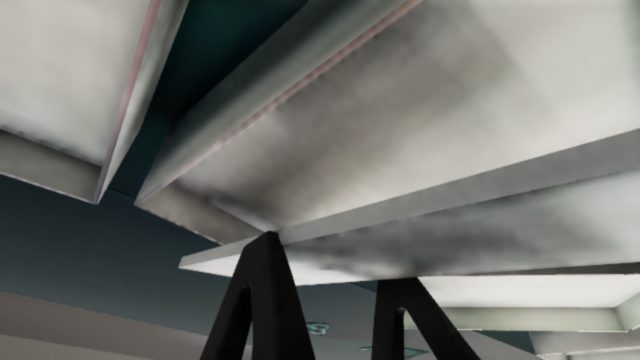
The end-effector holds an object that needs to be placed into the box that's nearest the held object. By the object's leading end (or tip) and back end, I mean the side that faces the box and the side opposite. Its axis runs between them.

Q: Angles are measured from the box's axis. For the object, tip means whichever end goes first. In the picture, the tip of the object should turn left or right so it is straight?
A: left

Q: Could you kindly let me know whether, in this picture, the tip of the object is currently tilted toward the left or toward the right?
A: The tip is tilted toward the right.

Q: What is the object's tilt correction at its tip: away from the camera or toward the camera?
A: The tip needs 12.9° away from the camera.

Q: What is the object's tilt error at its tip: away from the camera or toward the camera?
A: The tip is off by 12.9° toward the camera.

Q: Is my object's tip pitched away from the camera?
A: No.

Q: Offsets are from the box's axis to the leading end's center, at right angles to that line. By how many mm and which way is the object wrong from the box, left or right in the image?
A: 10.5 mm left

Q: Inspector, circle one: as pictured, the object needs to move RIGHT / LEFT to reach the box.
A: Right

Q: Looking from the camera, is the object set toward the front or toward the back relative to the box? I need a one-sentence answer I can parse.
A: It is set toward the front.

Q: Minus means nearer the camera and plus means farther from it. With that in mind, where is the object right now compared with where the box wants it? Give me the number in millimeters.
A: -1.7 mm
